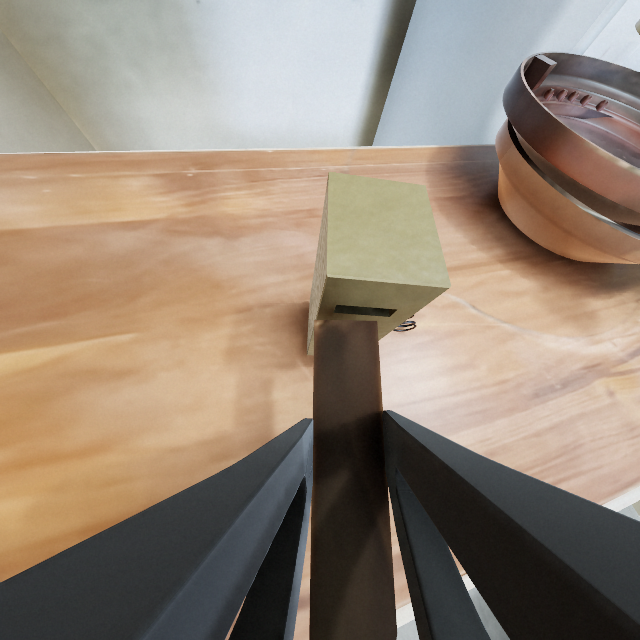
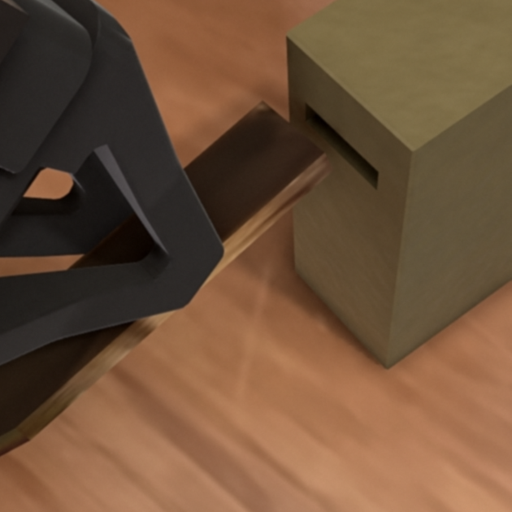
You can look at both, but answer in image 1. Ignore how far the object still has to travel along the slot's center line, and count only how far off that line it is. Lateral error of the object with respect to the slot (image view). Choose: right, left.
Left
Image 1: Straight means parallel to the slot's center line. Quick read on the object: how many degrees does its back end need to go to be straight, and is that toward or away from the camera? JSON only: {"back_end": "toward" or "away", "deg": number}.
{"back_end": "toward", "deg": 11}
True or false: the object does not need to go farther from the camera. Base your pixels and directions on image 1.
False
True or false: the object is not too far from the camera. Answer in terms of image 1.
True
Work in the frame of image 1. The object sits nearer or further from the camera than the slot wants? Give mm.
Nearer, 2.5 mm.
